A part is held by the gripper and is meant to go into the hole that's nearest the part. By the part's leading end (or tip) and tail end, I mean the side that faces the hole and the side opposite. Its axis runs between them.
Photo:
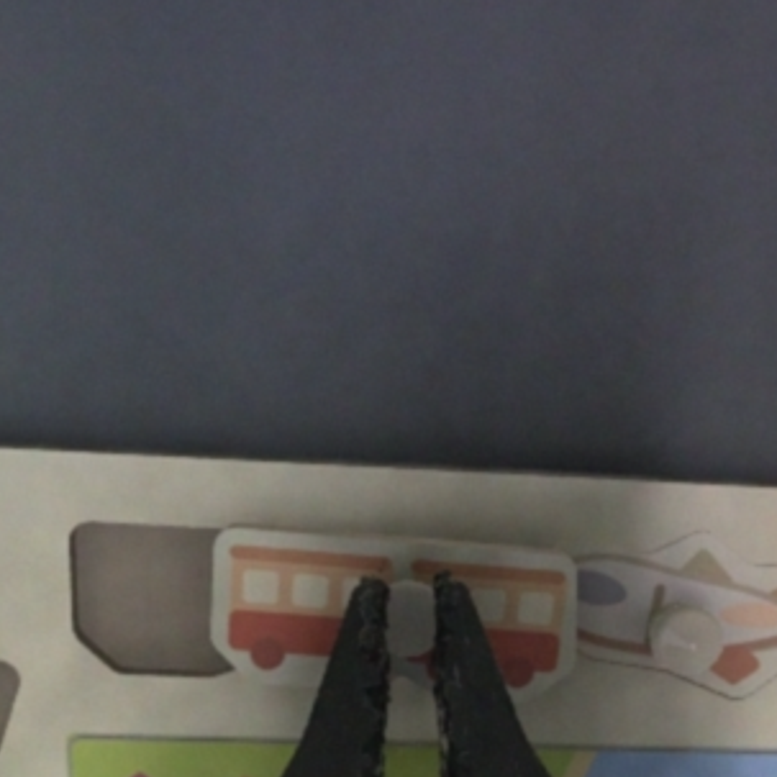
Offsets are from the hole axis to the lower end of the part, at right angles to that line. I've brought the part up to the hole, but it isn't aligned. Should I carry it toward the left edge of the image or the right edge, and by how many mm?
The left edge, 24.5 mm
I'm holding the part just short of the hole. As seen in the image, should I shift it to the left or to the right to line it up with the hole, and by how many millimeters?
To the left, 24.5 mm
